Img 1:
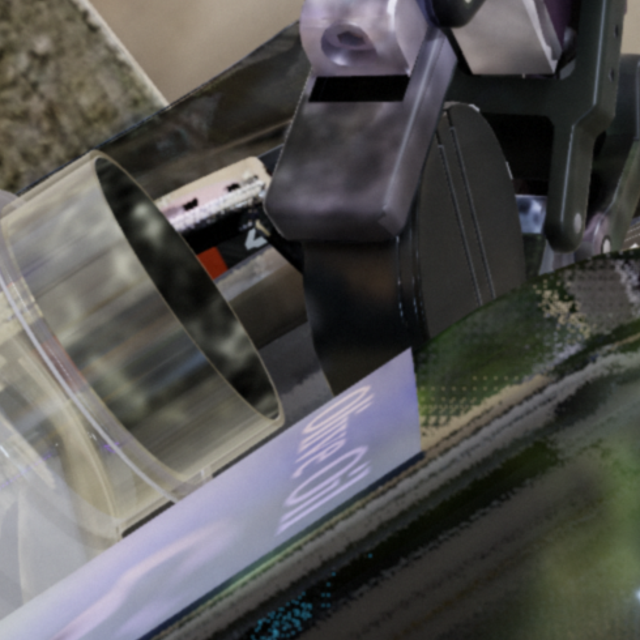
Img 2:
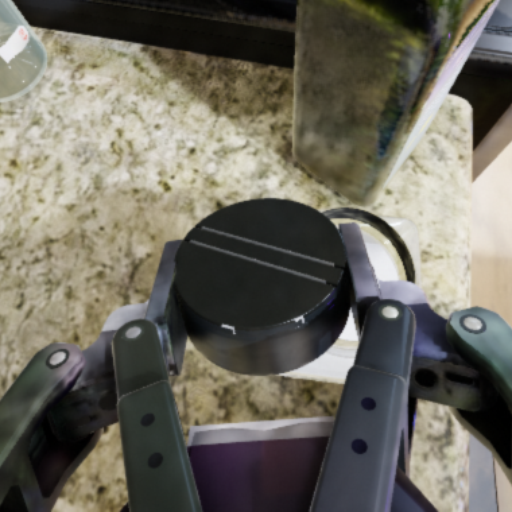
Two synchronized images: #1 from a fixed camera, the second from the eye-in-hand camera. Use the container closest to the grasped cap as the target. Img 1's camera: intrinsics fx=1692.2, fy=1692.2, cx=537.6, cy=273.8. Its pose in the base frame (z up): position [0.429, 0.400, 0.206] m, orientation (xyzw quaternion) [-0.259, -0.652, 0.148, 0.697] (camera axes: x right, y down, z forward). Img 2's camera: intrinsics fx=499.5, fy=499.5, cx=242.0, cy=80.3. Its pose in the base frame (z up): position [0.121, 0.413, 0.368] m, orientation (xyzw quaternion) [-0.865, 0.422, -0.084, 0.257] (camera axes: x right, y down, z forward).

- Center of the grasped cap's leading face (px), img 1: (369, 272)
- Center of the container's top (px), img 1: (190, 288)
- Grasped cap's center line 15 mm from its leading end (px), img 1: (450, 266)
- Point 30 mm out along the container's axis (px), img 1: (352, 180)
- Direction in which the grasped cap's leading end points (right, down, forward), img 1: [-0.95, 0.07, 0.29]
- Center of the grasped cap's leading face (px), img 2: (265, 297)
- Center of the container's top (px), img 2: (350, 269)
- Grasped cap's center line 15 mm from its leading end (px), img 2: (260, 263)
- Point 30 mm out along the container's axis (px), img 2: (360, 252)
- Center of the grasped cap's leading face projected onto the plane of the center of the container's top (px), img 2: (267, 306)
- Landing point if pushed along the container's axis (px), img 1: (262, 343)
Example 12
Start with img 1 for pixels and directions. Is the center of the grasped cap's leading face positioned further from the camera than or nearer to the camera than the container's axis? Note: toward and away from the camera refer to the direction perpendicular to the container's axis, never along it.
Further
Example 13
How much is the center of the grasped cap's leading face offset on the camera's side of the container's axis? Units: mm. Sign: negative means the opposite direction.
-31
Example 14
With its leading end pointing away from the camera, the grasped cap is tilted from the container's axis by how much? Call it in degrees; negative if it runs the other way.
+23
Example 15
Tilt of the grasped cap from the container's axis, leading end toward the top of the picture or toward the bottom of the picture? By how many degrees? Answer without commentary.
27° up
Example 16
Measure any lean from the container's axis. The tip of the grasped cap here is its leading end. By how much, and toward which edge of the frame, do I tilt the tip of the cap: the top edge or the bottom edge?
27° toward the bottom edge
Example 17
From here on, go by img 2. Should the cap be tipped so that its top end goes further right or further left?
right
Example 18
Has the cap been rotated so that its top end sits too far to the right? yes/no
no
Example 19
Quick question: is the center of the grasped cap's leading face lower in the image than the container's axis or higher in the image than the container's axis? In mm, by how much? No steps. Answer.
12 mm lower
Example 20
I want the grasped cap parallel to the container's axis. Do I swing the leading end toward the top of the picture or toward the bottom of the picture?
Up
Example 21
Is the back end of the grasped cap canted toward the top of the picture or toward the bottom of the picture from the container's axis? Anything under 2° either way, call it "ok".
Up
